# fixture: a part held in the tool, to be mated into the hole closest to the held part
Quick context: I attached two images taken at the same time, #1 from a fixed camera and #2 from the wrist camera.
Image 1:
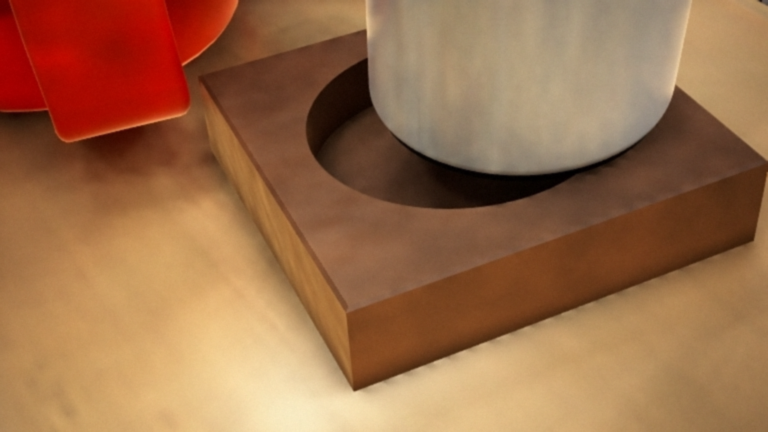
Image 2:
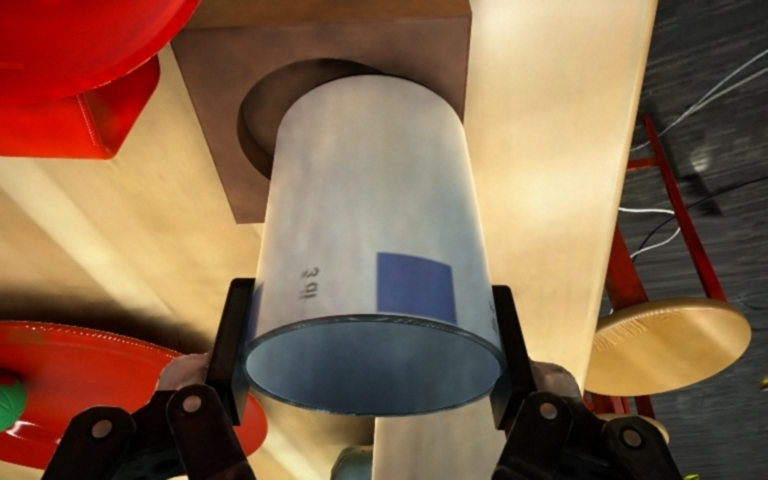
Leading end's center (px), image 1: (519, 88)
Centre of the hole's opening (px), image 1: (459, 114)
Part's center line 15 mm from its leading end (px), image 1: (523, 35)
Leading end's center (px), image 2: (371, 141)
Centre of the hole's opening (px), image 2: (331, 137)
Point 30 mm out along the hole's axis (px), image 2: (327, 192)
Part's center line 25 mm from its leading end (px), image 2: (371, 191)
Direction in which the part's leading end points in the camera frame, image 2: [-0.01, -0.80, 0.60]
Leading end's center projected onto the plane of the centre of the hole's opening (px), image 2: (371, 137)
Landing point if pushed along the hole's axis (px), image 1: (519, 98)
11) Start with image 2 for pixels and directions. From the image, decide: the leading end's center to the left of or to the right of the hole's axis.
Right
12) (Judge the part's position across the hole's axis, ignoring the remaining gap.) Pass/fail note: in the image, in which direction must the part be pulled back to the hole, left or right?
Left
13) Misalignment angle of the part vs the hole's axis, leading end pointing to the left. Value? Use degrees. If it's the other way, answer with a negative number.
0
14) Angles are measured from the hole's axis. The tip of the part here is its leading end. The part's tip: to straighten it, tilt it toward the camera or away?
Away, by 4°.
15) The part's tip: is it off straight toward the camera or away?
Toward, by 4°.
